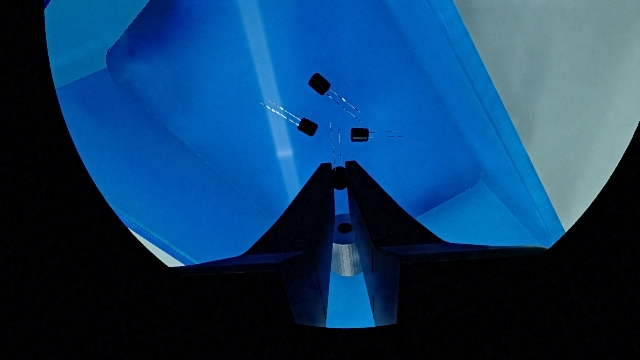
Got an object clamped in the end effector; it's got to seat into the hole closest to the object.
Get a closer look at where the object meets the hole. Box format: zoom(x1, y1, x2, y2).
zoom(260, 60, 450, 250)
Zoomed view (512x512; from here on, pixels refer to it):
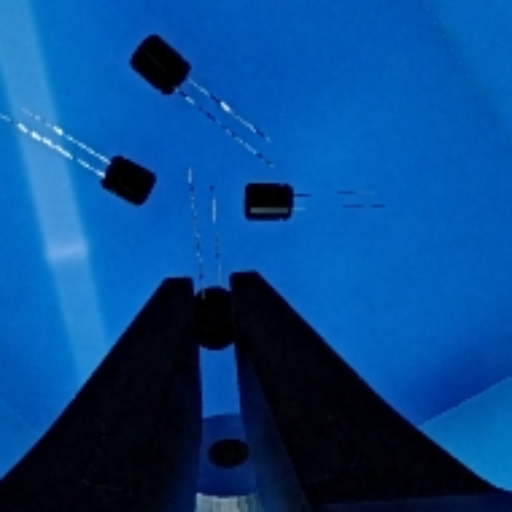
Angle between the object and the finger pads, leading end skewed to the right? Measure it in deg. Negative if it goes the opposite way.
0
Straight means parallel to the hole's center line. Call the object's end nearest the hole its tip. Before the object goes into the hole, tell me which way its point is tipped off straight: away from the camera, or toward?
Away
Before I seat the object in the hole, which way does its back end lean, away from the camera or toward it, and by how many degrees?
Toward the camera, by 4 degrees.
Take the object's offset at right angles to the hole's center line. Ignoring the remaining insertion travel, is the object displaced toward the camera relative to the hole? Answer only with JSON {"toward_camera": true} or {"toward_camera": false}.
{"toward_camera": true}
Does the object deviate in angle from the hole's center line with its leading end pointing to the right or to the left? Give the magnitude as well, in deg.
1° left
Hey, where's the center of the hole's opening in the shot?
[228, 452]
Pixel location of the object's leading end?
[216, 339]
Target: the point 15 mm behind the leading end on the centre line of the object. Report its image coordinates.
[208, 256]
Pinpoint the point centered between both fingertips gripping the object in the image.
[207, 305]
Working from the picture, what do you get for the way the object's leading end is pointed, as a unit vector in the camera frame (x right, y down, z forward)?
[0.12, 0.79, 0.60]
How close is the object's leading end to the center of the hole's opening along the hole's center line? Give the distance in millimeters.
25 mm
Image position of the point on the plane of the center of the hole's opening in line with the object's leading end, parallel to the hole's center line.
[230, 461]
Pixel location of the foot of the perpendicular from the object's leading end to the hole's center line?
[215, 331]
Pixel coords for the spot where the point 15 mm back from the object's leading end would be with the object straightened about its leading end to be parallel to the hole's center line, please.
[207, 252]
